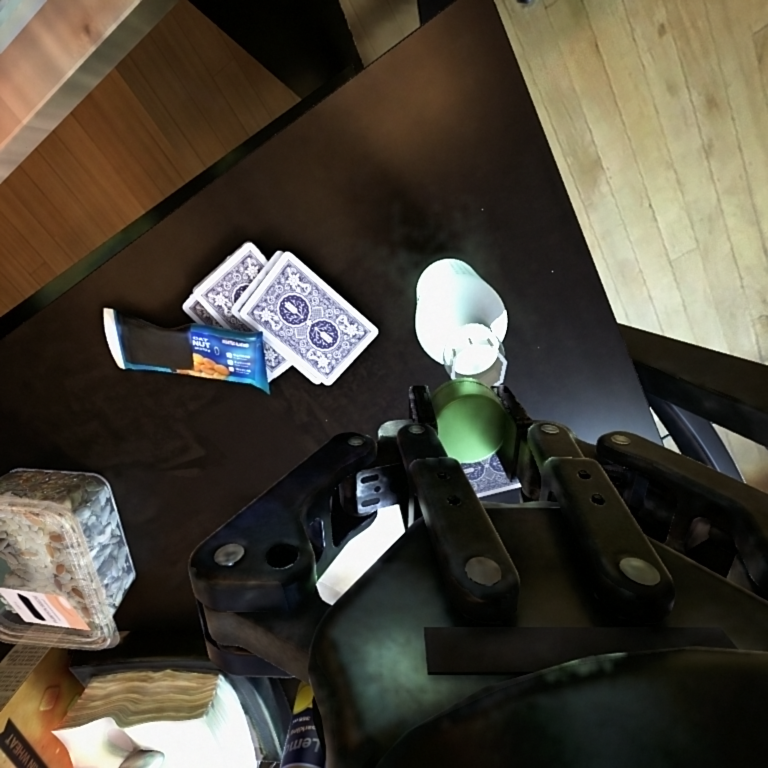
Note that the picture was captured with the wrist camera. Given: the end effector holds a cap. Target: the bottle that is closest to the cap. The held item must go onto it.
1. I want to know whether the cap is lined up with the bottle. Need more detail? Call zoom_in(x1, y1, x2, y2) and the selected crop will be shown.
zoom_in(360, 310, 520, 470)
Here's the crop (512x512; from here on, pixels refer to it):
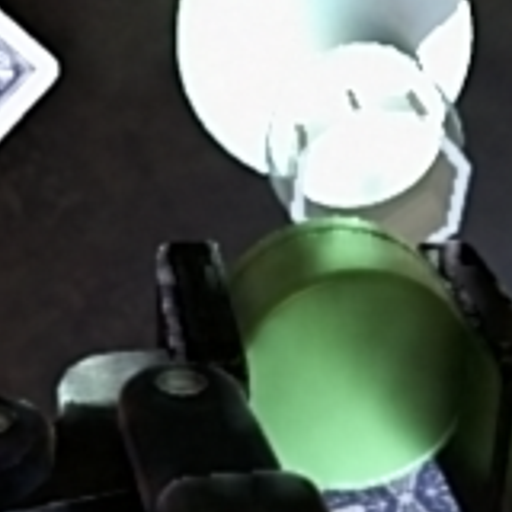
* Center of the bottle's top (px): [379, 191]
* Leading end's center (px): [325, 323]
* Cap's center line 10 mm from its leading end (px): [341, 361]
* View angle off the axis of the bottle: 24°
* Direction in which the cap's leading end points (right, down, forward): [0.00, -0.37, 0.93]
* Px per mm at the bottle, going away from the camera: 7.4
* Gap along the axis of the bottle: 11.7 mm
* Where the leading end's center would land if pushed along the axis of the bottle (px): [315, 281]
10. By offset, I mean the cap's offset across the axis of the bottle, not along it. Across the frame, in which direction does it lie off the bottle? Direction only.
left
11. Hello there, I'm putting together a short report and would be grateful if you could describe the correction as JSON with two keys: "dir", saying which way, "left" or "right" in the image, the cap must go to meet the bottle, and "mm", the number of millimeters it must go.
{"dir": "right", "mm": 10.7}
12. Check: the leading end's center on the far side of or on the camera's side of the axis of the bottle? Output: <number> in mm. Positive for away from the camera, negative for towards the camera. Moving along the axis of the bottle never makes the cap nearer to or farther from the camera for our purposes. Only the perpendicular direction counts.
9.5
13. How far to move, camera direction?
9.5 mm toward the camera.
